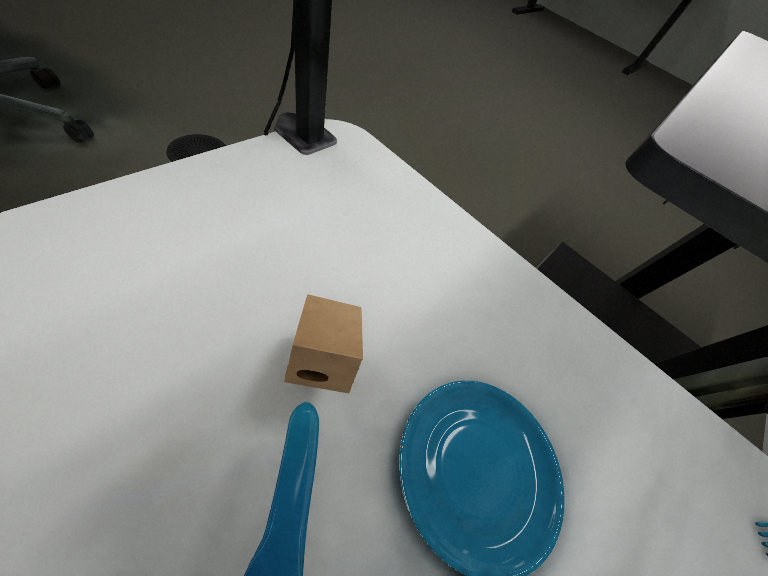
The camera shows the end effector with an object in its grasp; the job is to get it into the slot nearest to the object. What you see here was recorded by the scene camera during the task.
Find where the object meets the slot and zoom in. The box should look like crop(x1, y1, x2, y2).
crop(200, 340, 400, 540)
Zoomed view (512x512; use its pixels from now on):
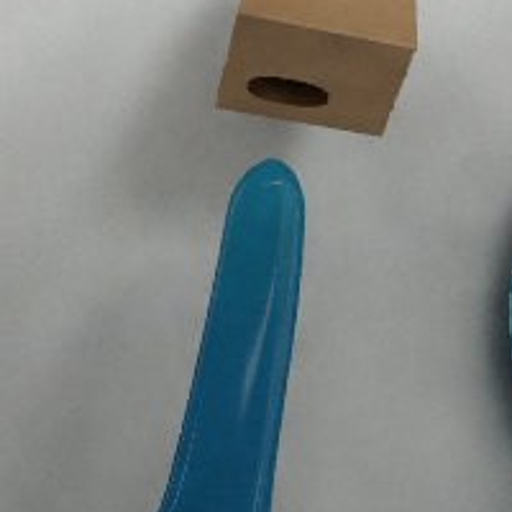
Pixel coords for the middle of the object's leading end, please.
(274, 162)
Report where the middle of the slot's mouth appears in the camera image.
(288, 92)
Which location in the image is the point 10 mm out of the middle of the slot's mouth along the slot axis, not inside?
(280, 136)
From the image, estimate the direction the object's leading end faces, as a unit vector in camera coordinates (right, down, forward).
[-0.07, -0.55, 0.83]
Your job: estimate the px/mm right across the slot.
5.8
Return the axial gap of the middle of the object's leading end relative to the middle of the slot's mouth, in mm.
12.6 mm
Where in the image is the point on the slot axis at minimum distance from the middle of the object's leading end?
(278, 148)
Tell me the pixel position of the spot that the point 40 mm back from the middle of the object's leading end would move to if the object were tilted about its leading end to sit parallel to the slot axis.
(226, 436)
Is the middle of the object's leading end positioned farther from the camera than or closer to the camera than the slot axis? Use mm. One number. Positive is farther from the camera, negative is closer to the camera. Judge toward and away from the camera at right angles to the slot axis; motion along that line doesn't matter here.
3.3
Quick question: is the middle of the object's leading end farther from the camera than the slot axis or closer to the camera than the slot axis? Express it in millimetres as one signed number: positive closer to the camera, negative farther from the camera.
-3.3
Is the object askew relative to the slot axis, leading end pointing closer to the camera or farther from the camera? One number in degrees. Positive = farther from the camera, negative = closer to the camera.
-5.4
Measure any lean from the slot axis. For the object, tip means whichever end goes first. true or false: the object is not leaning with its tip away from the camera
true
